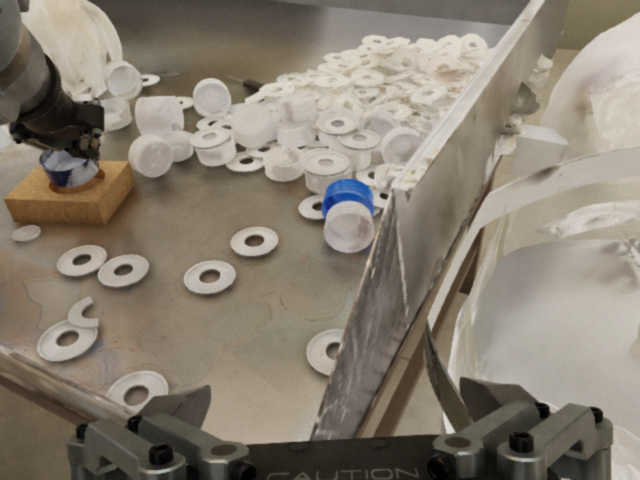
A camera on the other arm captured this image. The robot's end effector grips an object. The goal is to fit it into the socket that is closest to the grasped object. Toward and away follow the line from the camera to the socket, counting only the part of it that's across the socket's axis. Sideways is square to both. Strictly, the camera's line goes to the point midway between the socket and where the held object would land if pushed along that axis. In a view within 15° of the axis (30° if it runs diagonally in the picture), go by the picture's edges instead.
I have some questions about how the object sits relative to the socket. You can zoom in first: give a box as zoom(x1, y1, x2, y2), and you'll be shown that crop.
zoom(10, 100, 130, 220)
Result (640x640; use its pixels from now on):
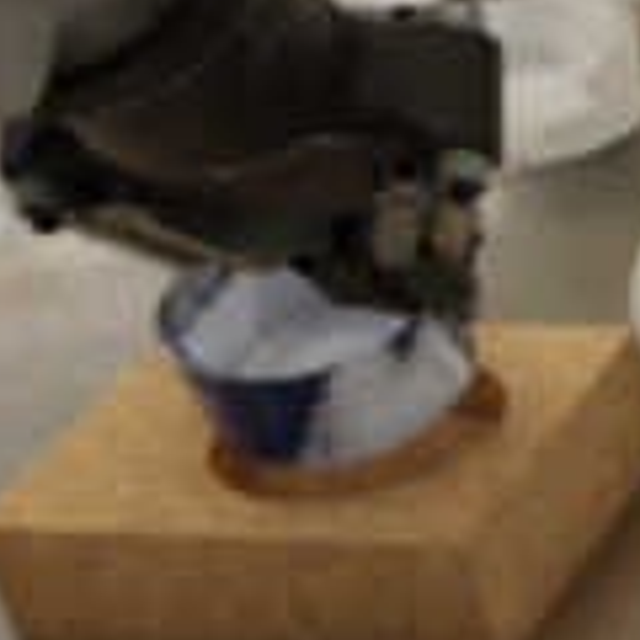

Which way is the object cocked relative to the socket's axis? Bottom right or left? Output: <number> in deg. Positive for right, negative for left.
4

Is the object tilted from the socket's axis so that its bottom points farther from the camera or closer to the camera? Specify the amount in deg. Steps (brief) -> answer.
If it were straight, the object would be seen about 63° from end-on
It's seen about 54° from end-on
Its top leans 63 - 54 = 9° closer to the camera, so its bottom points farther from the camera
Answer: Farther, 9°

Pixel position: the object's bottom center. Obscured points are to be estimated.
[346, 385]

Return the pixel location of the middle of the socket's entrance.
[359, 425]

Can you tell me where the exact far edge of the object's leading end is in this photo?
[319, 314]

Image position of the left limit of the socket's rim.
[207, 465]

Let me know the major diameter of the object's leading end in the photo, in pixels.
269 px

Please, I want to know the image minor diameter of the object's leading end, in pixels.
154 px

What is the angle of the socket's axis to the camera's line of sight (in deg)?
63°

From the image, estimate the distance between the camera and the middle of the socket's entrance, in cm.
73.9 cm

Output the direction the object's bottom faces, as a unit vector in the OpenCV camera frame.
[0.02, 0.67, 0.75]

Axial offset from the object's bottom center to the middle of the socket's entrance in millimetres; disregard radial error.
9.2 mm

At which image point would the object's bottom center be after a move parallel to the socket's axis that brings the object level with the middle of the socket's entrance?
[358, 419]
